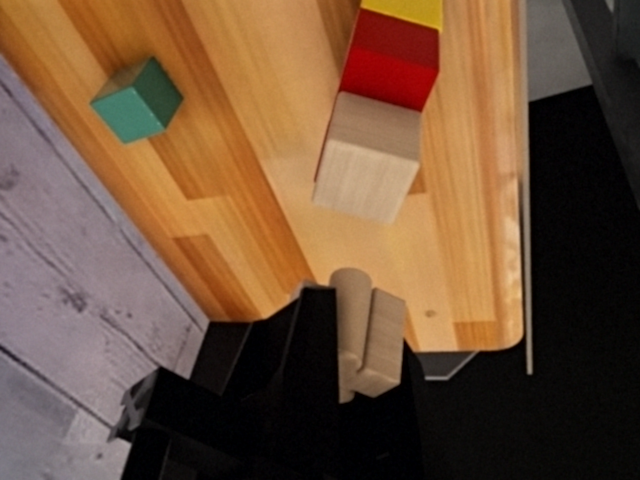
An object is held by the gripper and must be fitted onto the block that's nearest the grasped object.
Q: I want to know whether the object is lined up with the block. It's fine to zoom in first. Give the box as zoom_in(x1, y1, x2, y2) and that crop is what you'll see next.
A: zoom_in(200, 60, 550, 410)
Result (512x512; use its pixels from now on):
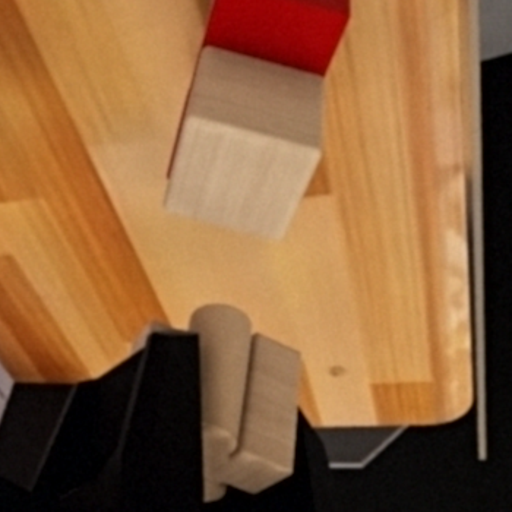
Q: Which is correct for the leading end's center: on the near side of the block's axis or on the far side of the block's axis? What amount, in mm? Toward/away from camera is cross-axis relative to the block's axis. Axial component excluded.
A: 13.1 mm to the far side
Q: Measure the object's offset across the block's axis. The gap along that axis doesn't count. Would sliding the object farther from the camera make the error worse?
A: Yes
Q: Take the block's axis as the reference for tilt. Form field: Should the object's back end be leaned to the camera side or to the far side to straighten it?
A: The back end should be leaned 2° to the camera side.
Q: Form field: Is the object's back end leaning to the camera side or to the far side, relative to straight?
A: The back end leans 2° to the far side.
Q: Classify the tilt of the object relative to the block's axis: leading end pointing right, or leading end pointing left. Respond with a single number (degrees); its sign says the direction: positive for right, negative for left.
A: 1
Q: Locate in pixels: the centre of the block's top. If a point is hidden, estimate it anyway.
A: (237, 186)
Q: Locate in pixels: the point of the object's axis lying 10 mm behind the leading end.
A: (208, 388)
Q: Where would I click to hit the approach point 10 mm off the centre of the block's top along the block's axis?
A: (232, 218)
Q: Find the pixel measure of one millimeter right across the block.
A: 4.6
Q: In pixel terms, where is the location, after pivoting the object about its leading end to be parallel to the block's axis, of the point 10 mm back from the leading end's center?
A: (210, 388)
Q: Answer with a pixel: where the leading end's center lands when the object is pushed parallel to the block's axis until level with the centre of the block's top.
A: (232, 227)
